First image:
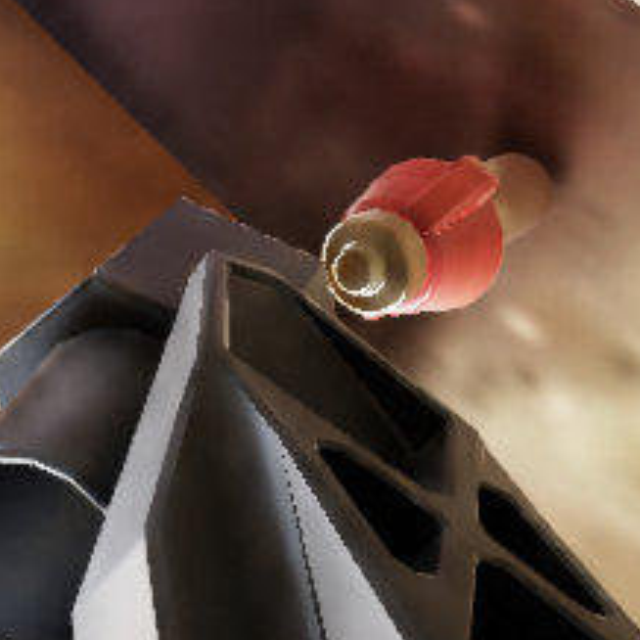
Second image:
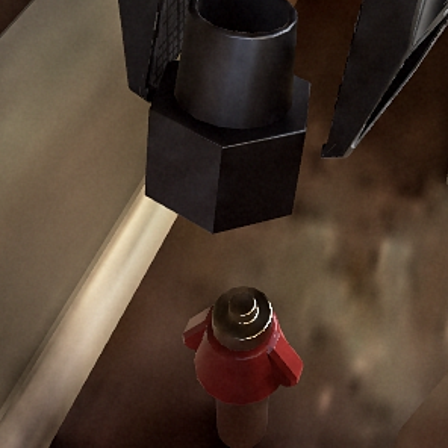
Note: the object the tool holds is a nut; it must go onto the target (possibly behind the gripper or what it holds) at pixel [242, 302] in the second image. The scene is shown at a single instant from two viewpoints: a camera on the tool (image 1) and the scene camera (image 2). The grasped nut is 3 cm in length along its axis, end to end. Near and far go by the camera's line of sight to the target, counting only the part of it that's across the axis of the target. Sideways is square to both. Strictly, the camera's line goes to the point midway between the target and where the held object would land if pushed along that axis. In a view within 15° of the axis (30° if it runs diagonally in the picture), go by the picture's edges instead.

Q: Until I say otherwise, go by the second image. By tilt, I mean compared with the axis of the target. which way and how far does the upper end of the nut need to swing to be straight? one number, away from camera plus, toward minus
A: -13°

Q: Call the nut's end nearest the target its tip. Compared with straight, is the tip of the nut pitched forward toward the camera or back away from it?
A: The tip is pitched forward toward the camera.

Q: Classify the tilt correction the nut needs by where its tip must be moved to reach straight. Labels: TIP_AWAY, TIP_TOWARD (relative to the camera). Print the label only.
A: TIP_AWAY

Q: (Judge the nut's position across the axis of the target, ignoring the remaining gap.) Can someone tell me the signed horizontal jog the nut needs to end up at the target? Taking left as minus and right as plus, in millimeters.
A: +2.8 mm

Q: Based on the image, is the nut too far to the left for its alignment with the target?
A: Yes

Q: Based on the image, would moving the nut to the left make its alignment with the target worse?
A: Yes

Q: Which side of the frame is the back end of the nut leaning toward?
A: Right

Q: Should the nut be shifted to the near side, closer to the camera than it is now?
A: Yes

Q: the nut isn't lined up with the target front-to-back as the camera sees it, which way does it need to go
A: forward, toward the camera

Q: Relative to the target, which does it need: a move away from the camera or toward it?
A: toward
